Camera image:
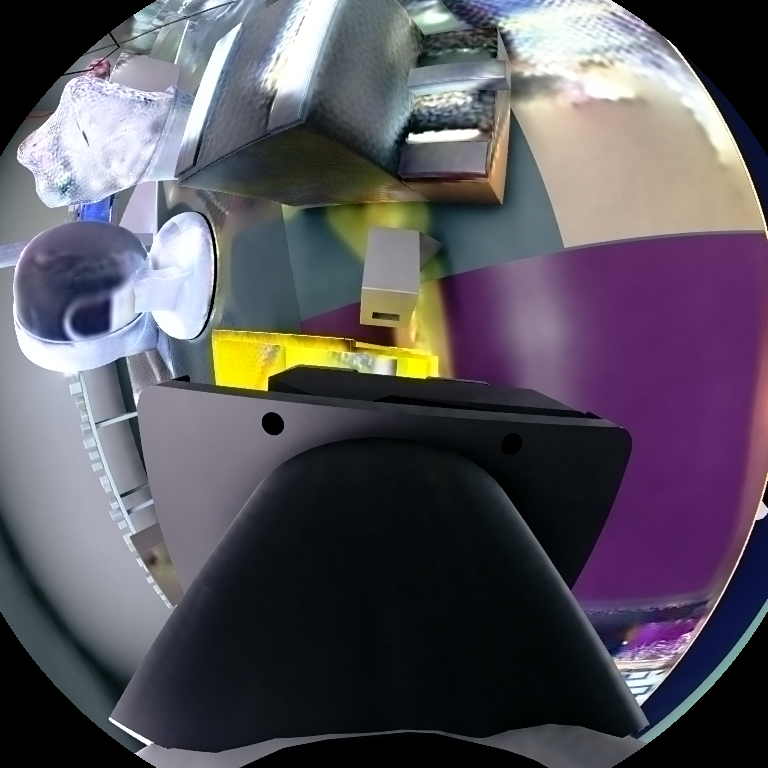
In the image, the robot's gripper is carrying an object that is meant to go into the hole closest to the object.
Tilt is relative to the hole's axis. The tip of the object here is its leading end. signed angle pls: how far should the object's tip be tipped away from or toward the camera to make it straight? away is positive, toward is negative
+7°

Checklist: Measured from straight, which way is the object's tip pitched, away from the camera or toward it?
The tip is pitched 7° toward the camera.

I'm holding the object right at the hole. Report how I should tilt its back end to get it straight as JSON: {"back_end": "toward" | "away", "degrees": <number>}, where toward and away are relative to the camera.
{"back_end": "toward", "degrees": 7}

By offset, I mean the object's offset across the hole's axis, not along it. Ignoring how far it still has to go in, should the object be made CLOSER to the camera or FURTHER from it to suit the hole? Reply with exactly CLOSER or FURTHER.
CLOSER

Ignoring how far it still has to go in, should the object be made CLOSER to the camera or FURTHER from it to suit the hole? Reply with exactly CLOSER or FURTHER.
CLOSER

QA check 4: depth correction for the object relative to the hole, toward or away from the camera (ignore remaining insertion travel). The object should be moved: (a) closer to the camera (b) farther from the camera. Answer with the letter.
a
